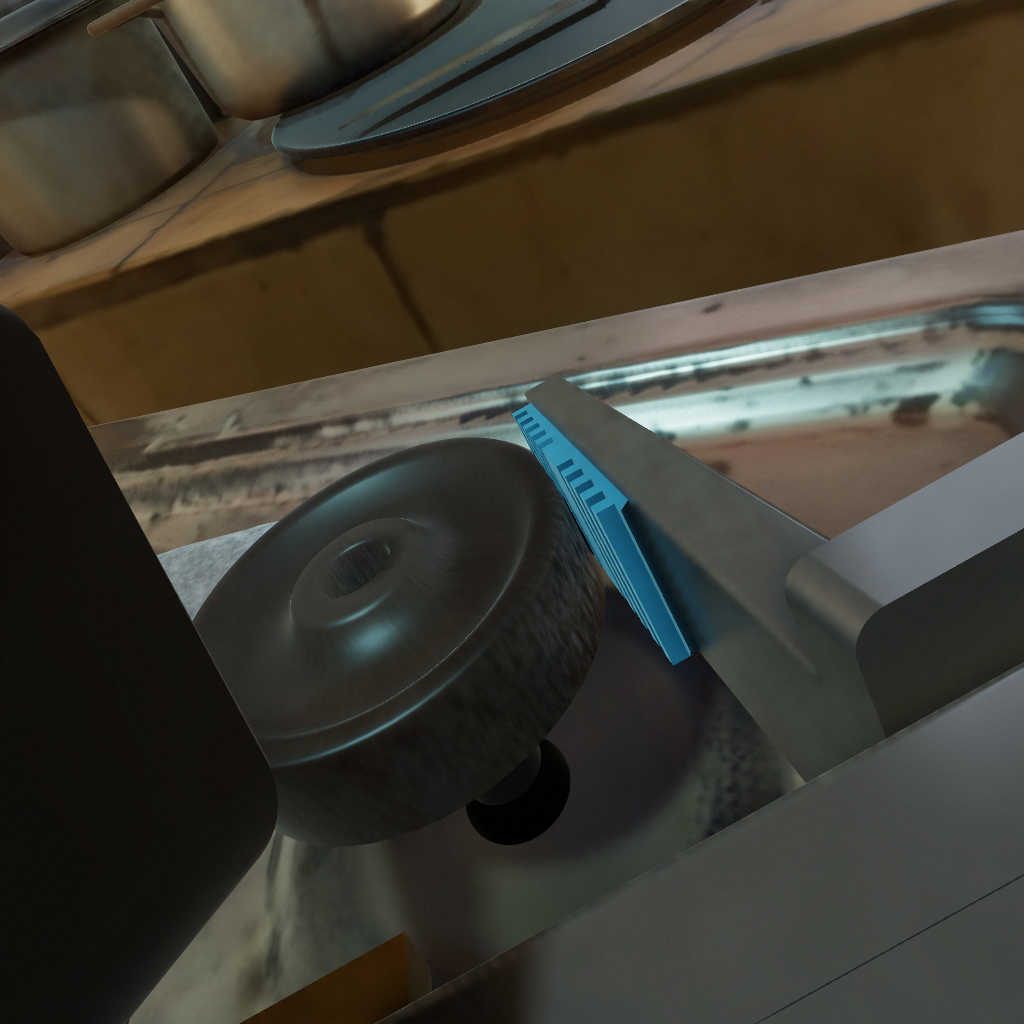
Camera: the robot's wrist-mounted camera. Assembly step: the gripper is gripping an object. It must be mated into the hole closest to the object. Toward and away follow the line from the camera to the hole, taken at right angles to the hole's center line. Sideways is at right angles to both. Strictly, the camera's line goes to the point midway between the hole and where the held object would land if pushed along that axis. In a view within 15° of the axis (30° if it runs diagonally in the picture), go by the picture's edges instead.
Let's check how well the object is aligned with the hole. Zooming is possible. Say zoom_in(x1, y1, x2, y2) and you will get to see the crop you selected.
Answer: zoom_in(300, 540, 680, 920)
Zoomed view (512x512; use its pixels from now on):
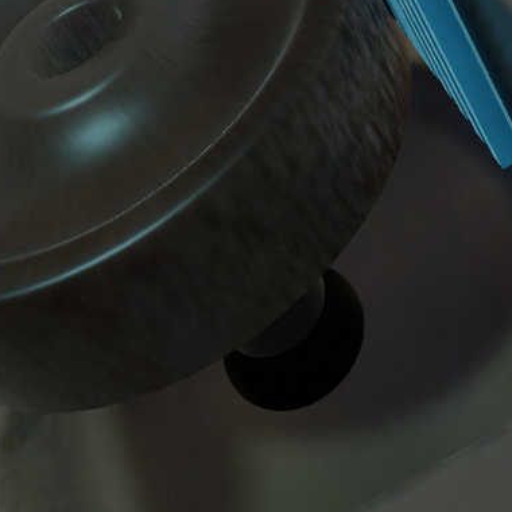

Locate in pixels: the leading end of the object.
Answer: (277, 310)

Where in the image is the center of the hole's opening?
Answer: (292, 333)

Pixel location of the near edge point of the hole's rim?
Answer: (336, 387)

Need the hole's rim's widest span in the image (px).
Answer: 158 px

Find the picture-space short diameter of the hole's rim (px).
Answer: 130 px

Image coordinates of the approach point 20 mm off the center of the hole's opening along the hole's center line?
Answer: (234, 263)

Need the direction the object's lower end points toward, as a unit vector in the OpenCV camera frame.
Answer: [0.41, 0.73, 0.55]

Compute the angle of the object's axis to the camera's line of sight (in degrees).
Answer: 41°

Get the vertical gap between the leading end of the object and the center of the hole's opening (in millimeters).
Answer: 6.3 mm

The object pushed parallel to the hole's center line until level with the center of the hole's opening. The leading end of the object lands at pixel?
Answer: (294, 330)

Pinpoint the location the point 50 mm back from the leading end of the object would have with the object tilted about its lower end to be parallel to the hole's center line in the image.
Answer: (98, 91)

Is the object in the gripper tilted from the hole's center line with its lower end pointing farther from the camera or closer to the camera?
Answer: Closer

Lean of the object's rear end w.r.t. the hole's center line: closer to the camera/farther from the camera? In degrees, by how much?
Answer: Farther, 6°

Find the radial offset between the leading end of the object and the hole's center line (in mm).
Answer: 0.5 mm
